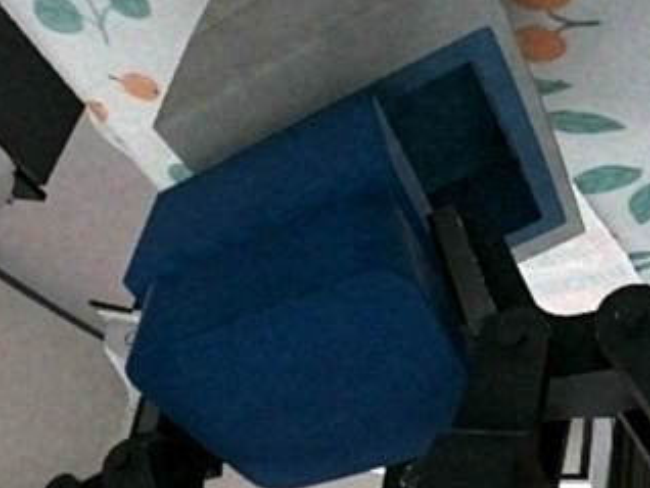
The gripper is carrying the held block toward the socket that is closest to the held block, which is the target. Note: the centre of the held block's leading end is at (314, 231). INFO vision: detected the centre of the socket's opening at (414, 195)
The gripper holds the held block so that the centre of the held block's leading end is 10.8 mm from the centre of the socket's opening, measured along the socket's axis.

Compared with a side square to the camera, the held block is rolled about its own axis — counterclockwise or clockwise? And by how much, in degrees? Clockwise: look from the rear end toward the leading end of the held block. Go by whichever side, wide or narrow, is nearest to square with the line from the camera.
Counterclockwise, 27°

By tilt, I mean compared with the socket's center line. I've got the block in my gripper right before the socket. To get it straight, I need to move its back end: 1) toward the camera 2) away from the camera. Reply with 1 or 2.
2

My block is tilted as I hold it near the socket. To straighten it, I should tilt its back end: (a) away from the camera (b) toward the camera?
a

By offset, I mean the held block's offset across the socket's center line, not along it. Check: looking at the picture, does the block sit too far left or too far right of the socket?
Too far left

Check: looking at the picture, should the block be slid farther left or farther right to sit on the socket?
Farther right

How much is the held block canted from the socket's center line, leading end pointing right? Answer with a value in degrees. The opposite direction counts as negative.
-1

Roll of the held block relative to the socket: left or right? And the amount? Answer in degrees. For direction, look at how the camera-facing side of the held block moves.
Right, 3°

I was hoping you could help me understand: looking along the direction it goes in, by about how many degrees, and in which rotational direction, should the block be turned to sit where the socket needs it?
3° counterclockwise
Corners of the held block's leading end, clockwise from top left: (155, 191), (369, 86), (459, 264), (274, 337)
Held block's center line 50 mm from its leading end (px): (317, 375)
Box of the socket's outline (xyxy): [259, 57, 543, 294]
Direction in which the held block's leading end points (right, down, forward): [0.00, -0.46, 0.89]
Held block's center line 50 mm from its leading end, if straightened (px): (318, 391)
